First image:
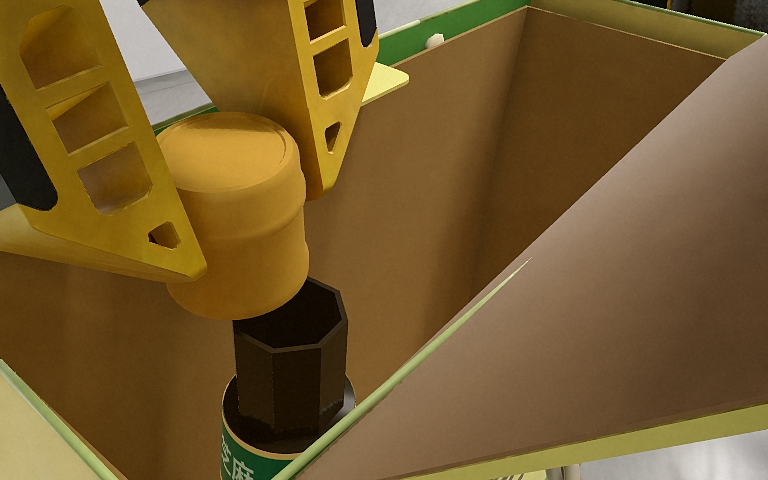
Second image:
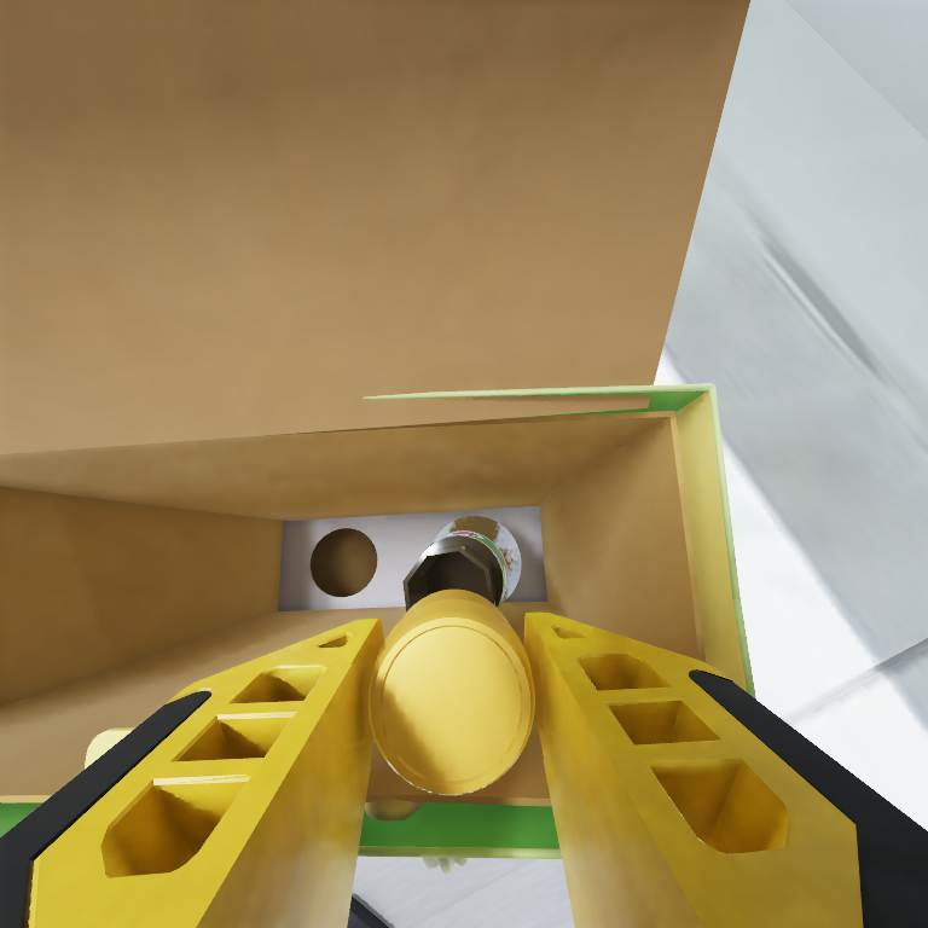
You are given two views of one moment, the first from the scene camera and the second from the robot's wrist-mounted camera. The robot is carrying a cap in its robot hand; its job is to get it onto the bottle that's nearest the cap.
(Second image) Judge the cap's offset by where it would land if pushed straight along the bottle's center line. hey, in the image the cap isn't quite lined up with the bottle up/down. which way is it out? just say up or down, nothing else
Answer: down
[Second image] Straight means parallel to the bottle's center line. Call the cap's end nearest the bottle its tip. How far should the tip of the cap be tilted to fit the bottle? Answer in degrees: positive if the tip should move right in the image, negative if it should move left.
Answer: +6°
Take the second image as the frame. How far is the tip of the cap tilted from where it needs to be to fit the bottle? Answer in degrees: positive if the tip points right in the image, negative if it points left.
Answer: -6°
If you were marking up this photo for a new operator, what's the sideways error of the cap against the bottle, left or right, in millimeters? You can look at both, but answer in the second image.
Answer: Right, 3 mm
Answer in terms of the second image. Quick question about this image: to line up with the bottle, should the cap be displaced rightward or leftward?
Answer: It should be displaced leftward.
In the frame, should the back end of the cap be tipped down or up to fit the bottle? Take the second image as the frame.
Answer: down
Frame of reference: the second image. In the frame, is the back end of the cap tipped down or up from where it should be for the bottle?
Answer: up
